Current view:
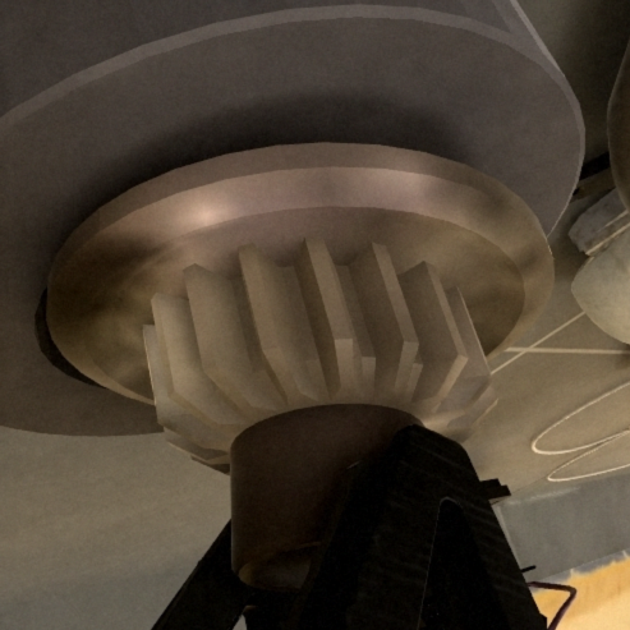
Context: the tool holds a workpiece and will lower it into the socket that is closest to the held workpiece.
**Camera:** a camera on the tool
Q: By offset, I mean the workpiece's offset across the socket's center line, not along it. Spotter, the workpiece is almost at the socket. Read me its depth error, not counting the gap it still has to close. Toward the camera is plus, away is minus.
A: +14.1 mm
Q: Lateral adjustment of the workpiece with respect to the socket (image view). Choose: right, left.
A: Left
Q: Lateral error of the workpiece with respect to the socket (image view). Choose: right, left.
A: Right
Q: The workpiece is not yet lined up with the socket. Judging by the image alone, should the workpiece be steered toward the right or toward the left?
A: Toward the left
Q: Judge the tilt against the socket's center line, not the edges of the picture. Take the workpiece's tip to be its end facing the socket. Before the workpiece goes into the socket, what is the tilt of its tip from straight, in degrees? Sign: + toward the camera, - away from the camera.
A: -4.8°
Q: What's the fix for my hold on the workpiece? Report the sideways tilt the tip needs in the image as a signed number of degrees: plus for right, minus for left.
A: -11.7°
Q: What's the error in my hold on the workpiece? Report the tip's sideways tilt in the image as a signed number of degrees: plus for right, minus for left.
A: 11.7°
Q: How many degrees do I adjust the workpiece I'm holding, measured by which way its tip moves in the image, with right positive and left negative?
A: -11.7°
